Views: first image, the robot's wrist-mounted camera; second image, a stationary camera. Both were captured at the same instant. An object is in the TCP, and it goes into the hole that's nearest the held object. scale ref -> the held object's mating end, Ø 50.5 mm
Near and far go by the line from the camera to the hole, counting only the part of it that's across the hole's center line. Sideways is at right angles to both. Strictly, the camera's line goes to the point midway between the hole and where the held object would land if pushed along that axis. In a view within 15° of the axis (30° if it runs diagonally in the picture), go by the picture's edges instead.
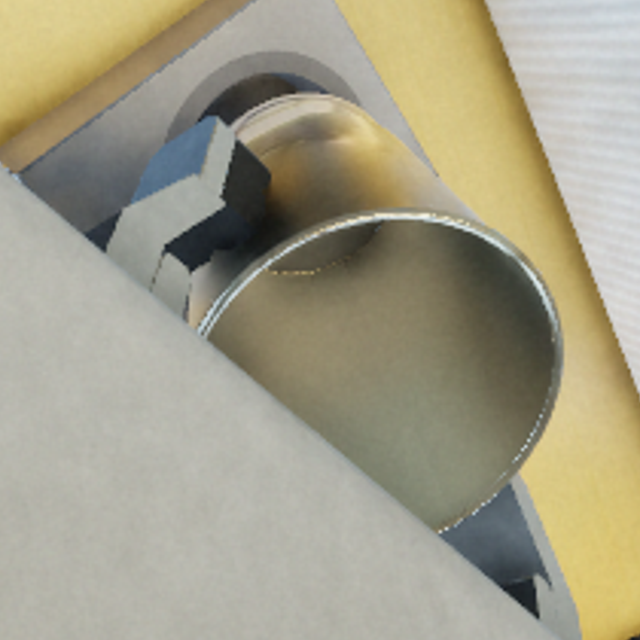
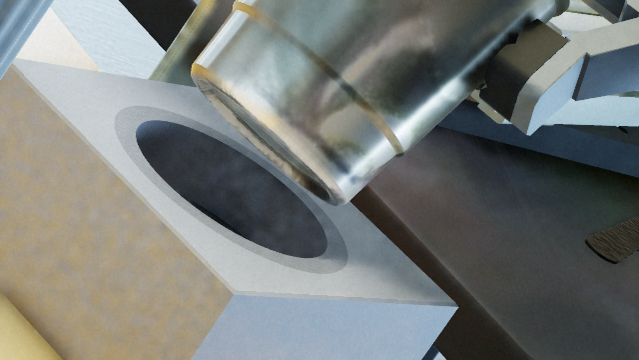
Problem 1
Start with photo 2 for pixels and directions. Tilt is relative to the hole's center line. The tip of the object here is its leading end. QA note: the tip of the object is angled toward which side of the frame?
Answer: Left
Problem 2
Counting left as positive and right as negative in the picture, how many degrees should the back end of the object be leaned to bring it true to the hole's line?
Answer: 8.5°
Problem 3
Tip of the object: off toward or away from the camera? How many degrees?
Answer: Toward, 24.2°
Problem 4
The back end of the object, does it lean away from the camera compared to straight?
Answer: Yes
